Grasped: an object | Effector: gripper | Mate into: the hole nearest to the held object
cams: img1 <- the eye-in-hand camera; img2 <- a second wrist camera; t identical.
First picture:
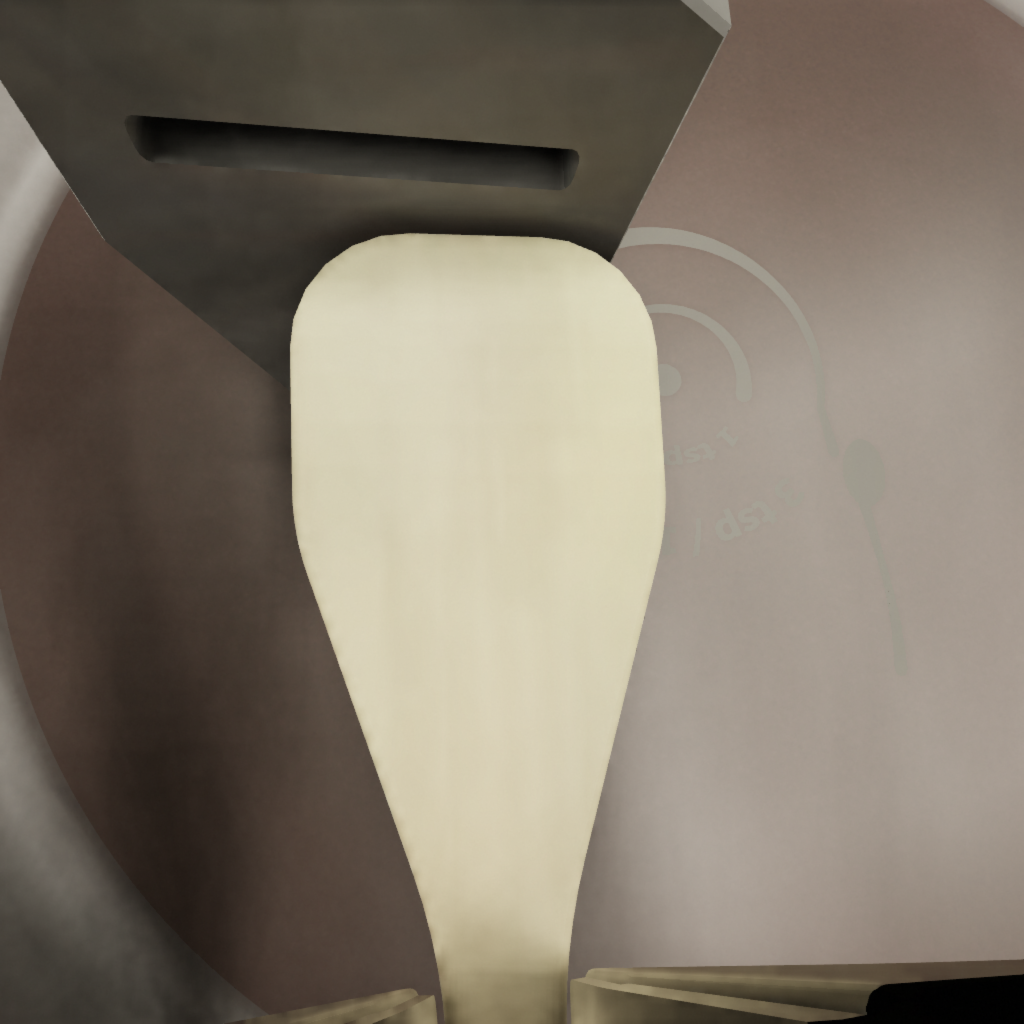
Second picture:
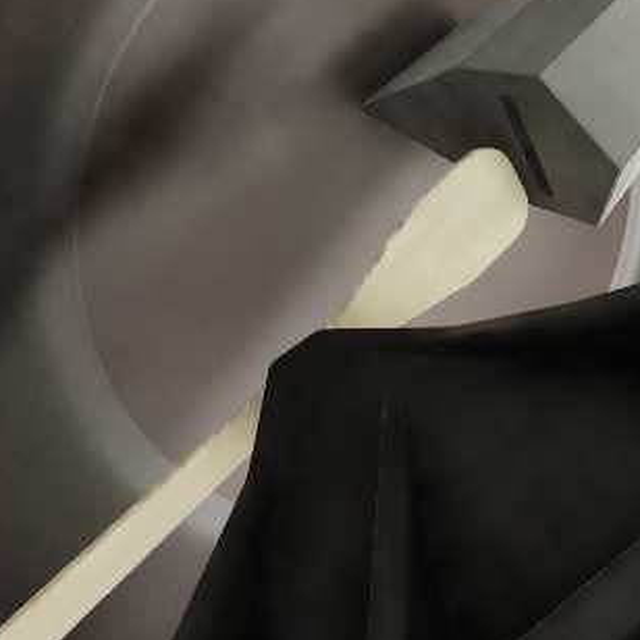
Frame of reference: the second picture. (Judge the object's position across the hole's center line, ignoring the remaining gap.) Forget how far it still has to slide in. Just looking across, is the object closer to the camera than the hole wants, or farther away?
farther away
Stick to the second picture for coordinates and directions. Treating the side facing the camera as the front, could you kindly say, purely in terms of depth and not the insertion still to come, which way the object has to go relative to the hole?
Toward the front
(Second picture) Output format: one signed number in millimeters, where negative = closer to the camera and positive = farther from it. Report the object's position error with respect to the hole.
10
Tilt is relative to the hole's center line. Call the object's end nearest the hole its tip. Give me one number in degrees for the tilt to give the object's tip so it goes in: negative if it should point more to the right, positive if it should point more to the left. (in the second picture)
+4°
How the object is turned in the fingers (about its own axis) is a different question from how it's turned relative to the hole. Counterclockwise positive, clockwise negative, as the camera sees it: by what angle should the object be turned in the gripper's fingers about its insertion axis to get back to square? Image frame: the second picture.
6°
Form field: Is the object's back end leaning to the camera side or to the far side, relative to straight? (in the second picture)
The back end leans 7° to the far side.
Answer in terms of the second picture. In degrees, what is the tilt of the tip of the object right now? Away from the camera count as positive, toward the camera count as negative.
-7°
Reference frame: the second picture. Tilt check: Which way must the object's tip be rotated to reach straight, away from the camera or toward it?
The tip must be rotated 7° away from the camera.
